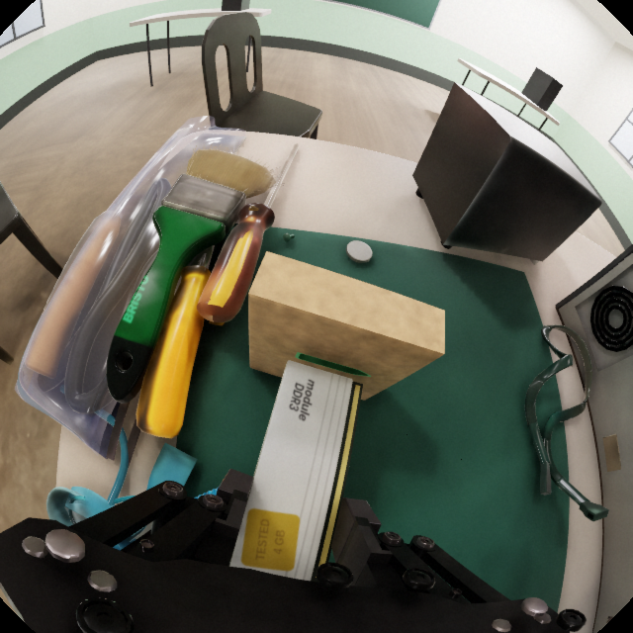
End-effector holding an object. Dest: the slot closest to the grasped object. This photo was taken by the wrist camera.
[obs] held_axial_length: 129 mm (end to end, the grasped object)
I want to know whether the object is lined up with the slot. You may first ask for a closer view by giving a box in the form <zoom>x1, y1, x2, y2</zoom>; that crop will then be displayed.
<zoom>160, 240, 520, 600</zoom>
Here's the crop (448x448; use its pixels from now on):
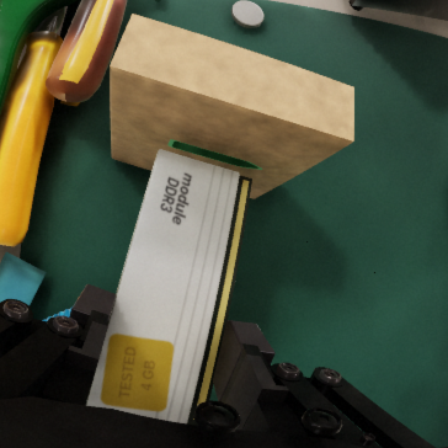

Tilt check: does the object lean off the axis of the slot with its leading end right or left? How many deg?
left, 1°

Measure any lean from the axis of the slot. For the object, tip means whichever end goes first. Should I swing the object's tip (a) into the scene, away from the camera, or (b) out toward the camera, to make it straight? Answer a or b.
b

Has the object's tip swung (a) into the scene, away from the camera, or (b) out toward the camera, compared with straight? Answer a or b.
a

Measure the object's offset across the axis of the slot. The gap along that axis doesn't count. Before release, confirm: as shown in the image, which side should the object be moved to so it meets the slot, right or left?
Right

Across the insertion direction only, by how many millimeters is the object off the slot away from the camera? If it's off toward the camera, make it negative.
-13 mm

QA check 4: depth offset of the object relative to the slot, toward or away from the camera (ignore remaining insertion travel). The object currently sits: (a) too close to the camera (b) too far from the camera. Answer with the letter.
a

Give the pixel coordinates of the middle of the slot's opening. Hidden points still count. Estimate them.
[216, 156]

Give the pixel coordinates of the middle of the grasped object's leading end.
[205, 165]

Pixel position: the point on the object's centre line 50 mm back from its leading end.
[167, 328]

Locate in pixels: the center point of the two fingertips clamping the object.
[164, 330]

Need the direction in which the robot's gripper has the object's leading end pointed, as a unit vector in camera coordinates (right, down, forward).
[0.21, -0.78, 0.58]

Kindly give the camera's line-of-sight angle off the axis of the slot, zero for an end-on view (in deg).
70°

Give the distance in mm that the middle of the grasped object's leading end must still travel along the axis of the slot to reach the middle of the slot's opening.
9 mm

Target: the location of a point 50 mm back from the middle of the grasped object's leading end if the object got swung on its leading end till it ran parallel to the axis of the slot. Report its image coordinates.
[166, 326]

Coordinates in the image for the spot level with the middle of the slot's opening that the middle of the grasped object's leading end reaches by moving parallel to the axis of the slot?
[211, 140]
